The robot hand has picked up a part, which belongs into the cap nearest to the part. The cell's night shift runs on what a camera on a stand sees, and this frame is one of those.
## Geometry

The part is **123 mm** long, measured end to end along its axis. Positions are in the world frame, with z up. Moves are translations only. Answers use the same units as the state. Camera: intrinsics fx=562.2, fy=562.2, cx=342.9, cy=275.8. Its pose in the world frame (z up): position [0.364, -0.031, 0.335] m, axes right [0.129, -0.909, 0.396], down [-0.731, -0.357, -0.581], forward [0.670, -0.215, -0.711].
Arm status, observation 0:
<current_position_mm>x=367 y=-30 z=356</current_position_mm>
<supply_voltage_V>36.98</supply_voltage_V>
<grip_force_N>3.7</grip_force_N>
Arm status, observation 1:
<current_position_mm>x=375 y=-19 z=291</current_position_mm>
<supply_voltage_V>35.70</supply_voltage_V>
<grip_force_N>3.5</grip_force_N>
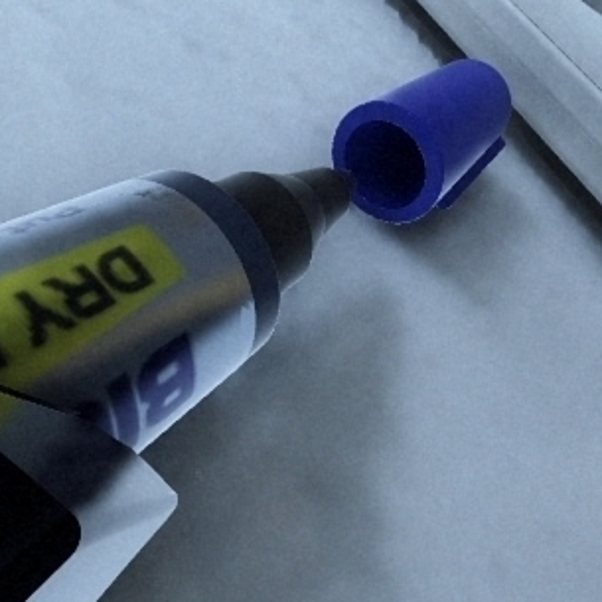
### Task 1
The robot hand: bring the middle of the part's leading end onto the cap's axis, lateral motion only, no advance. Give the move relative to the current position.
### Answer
x=0 y=-1 z=-2
